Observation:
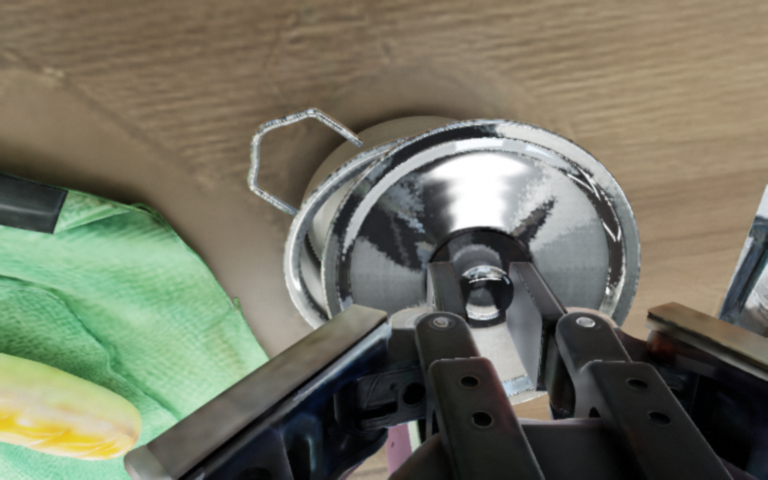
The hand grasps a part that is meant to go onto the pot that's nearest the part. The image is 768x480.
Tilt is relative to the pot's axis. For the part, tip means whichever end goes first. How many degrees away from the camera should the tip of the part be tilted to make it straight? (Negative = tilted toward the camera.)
-17°
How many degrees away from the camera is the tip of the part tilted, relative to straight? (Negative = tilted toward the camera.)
17°
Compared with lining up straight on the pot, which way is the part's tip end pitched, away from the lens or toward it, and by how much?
Away from the lens, 17°
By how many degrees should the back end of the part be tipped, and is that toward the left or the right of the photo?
2°, toward the right.
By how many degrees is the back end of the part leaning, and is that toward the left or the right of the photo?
2°, toward the left.
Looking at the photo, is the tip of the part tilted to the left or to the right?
To the right.
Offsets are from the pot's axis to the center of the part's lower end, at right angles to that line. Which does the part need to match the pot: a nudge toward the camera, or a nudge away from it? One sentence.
It needs a nudge away from the camera.
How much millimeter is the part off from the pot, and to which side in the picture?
14.8 mm to the right
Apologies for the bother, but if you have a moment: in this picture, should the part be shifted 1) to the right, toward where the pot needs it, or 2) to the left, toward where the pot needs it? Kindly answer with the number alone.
2
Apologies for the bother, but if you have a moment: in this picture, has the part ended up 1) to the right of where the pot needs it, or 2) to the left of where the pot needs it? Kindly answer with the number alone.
1
